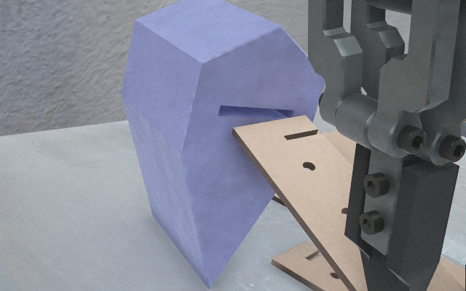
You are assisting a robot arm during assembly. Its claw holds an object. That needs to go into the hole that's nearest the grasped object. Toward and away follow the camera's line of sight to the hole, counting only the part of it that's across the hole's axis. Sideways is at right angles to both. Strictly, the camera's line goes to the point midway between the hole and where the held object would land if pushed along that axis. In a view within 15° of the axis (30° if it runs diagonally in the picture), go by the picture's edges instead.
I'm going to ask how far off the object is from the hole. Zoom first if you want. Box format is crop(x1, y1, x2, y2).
crop(190, 60, 390, 260)
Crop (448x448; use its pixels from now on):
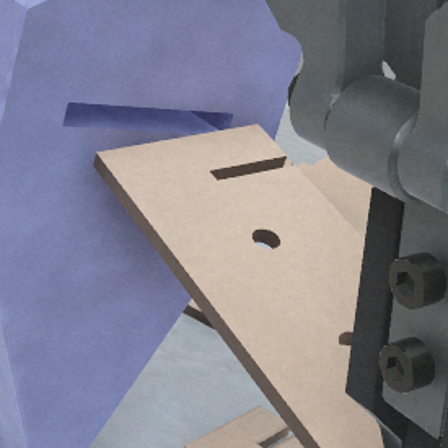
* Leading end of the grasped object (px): (178, 144)
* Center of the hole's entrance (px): (151, 119)
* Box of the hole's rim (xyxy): [62, 102, 233, 135]
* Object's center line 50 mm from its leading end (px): (341, 340)
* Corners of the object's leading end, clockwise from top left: (96, 152), (258, 124), (253, 136), (92, 165)
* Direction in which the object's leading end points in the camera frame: [-0.46, -0.63, 0.63]

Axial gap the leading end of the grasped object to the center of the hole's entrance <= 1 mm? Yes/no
Yes
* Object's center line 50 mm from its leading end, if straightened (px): (363, 272)
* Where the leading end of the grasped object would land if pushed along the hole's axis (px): (175, 142)
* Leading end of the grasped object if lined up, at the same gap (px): (154, 121)

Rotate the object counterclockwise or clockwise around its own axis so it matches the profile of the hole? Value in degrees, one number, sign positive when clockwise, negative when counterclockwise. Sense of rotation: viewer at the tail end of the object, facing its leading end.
12

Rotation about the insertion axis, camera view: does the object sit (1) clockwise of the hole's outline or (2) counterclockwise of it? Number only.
2

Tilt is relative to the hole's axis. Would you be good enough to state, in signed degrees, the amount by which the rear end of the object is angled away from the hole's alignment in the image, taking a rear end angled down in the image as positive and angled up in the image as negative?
+12°

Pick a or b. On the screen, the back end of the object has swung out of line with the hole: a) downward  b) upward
a

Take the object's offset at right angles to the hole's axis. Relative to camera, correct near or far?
Near

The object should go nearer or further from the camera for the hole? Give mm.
Nearer, 7.6 mm.

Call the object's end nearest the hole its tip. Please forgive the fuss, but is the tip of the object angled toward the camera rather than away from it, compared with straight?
Yes

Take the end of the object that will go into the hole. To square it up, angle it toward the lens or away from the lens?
Away from the lens
